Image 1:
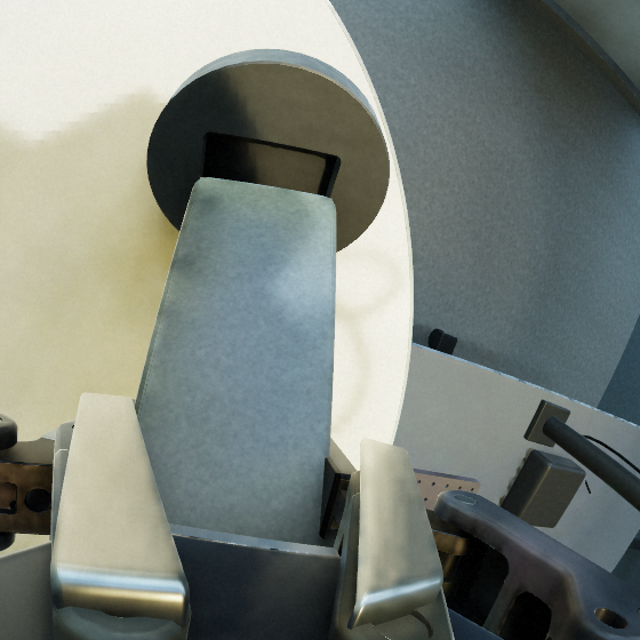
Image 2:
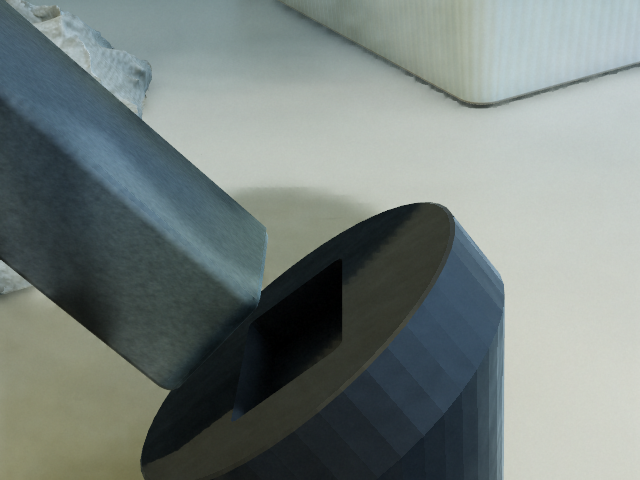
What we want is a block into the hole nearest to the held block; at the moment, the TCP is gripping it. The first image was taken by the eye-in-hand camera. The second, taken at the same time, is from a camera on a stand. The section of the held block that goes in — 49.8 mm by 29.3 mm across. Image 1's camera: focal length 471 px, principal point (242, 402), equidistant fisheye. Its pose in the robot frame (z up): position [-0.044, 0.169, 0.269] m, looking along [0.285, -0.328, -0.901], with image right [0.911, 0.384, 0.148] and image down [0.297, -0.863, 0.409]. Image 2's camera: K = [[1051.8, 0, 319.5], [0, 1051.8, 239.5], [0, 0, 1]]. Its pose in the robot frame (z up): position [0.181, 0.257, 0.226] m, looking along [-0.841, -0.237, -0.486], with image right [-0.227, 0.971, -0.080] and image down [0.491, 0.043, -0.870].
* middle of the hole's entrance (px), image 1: (266, 177)
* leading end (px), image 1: (262, 212)
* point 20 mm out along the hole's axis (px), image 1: (263, 204)
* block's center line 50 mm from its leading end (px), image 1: (246, 321)
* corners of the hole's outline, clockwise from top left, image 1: (204, 131), (342, 157), (322, 221), (196, 198)
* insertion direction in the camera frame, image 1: [0.10, -0.83, 0.55]
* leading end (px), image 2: (227, 310)
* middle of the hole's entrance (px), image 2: (290, 333)
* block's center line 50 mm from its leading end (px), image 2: (57, 169)
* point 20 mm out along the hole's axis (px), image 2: (235, 271)
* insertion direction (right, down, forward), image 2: [0.62, 0.74, 0.26]
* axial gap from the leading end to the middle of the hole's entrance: 13.8 mm
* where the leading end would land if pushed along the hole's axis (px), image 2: (265, 352)
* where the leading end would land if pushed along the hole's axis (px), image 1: (265, 193)

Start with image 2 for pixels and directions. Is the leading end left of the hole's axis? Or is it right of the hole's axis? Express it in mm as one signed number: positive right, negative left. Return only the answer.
-7.6

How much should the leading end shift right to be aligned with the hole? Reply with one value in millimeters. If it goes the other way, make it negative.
7.6

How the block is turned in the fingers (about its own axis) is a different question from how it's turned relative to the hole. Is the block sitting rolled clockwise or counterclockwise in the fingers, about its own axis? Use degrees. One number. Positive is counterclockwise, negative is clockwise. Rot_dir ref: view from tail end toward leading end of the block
3

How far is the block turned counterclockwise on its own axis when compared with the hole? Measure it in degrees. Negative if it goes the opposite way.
1

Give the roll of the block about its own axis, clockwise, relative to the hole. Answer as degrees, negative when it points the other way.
-1

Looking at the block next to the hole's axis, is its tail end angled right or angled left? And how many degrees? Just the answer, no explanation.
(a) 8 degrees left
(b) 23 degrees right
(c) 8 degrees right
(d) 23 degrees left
a

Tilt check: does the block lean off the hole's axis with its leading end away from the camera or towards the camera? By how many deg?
towards, 3 degrees

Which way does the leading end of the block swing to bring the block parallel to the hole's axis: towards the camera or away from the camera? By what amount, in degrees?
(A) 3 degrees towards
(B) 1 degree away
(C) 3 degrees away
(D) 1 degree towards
C
